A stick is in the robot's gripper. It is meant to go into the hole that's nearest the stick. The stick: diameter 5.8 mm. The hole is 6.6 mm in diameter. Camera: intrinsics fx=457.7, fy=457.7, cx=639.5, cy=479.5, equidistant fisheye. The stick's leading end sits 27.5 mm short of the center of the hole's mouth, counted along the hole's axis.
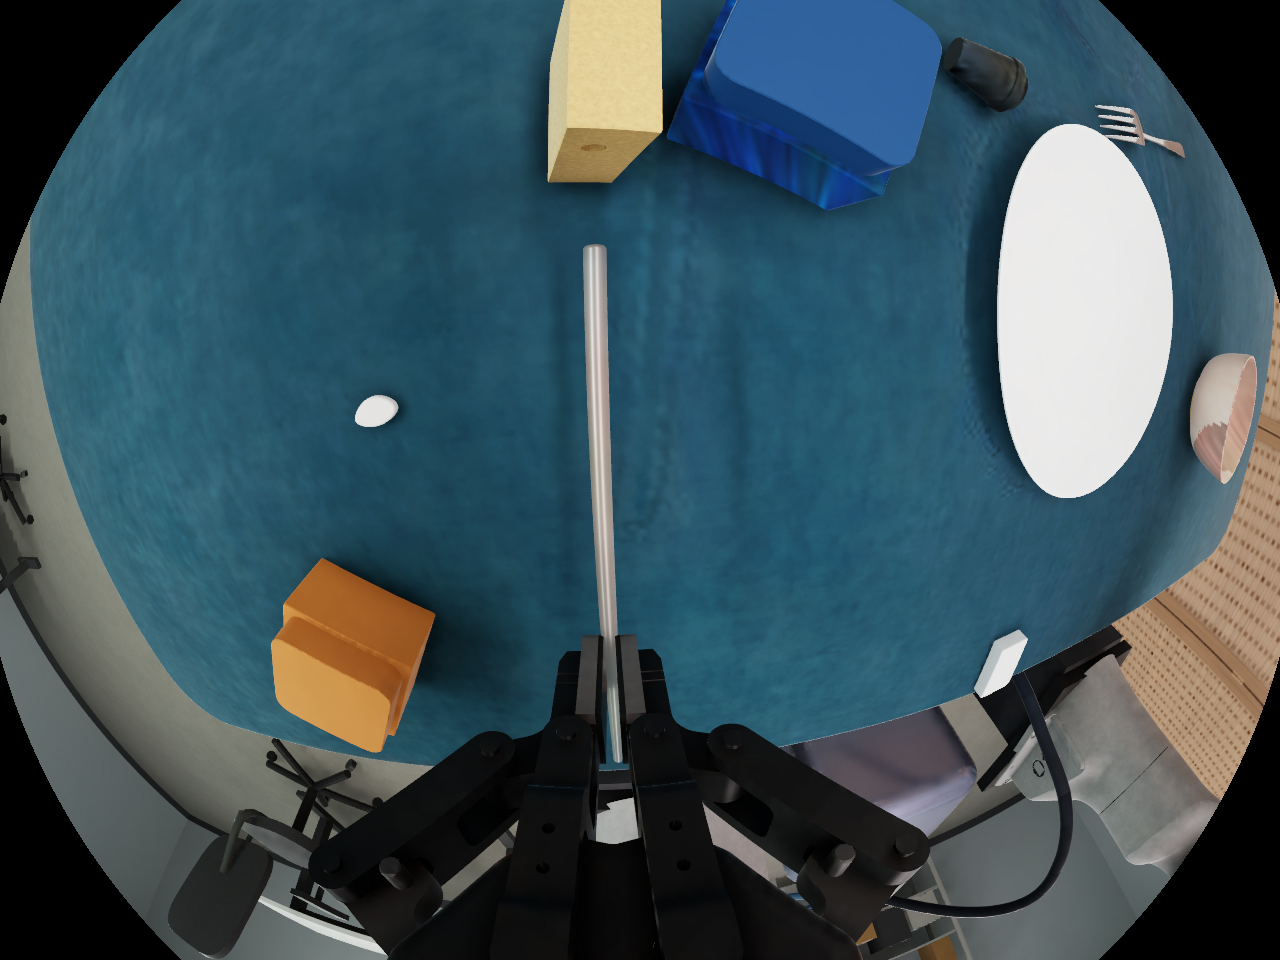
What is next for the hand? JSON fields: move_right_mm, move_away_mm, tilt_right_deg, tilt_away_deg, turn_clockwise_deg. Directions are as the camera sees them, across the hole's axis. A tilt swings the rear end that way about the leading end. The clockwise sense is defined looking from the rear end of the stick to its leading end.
{"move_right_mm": -0.2, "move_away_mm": 1.7, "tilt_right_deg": 0, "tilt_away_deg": 7, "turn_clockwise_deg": 0}
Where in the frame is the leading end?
[594, 245]
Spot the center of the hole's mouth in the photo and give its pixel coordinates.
[593, 148]
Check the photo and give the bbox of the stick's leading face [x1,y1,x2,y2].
[583, 243, 606, 248]
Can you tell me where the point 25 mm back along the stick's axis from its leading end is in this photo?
[596, 341]
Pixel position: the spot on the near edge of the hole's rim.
[593, 144]
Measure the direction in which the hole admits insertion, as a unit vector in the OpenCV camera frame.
[0.00, -0.91, -0.40]
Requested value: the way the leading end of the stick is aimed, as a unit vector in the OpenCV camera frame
[-0.02, -0.95, -0.30]
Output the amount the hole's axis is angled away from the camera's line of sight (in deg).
72 degrees
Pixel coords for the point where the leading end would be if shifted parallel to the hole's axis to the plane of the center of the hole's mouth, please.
[594, 146]
